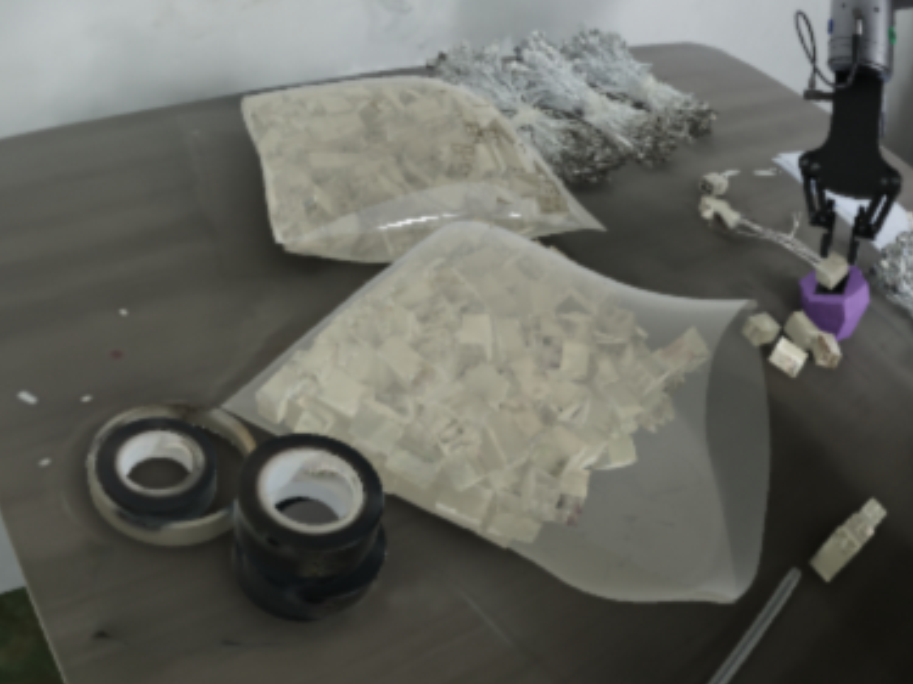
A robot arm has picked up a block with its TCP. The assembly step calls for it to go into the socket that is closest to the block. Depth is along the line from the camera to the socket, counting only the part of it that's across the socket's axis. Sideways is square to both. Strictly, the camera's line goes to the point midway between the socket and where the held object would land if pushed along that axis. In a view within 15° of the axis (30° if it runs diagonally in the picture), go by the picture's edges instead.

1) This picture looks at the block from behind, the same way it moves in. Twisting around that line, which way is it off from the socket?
Clockwise.
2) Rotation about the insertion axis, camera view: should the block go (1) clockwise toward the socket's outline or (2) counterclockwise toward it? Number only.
2
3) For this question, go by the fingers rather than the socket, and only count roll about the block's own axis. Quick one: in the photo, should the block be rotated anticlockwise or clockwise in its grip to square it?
It should be rotated anticlockwise in its grip.
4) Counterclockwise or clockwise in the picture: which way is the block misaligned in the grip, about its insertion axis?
clockwise
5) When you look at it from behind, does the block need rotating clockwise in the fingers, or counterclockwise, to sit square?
counterclockwise
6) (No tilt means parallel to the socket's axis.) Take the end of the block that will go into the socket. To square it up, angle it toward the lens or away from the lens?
Toward the lens
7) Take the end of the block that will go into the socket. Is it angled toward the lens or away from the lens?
Away from the lens
